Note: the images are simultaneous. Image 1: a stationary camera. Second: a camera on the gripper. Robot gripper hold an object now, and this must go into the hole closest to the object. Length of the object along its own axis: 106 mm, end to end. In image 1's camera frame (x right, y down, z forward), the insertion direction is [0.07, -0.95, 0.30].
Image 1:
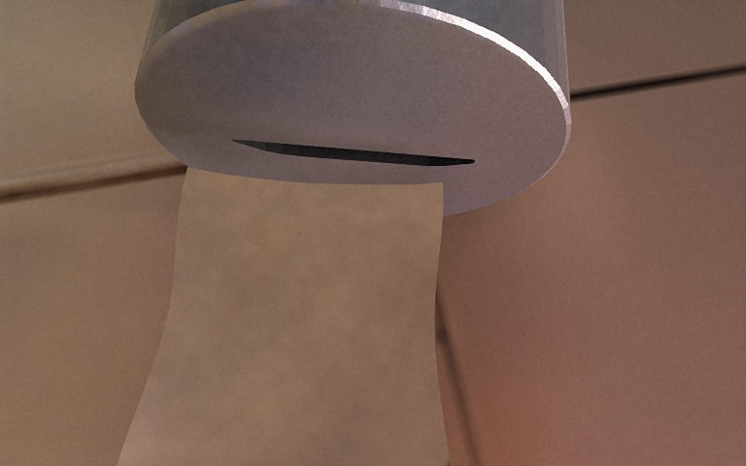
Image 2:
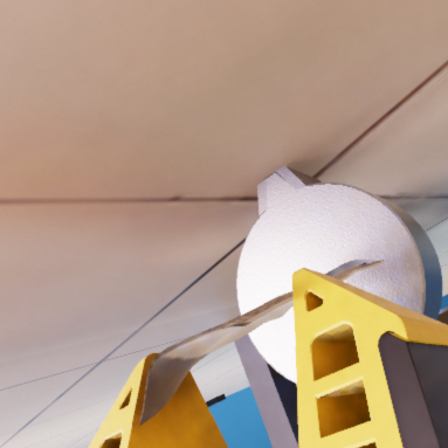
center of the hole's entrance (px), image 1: (354, 155)
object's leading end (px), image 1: (317, 178)
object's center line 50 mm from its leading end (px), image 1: (287, 413)
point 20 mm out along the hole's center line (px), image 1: (347, 233)
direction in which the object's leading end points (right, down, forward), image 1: [0.05, -0.90, 0.44]
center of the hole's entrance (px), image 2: (319, 283)
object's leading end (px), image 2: (329, 285)
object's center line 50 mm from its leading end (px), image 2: (278, 310)
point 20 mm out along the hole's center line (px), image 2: (299, 285)
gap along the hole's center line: 9 mm
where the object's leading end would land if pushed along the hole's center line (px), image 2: (337, 284)
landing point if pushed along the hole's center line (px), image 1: (321, 144)
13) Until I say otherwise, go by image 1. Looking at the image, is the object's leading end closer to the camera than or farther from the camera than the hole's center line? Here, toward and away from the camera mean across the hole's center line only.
closer
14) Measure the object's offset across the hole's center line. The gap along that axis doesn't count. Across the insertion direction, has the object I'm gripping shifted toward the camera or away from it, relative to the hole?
It has shifted toward the camera.
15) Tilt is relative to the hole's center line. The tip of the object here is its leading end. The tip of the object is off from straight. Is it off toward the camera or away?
away
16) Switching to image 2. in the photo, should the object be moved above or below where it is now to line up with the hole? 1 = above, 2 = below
1
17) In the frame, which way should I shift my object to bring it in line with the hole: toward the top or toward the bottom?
top
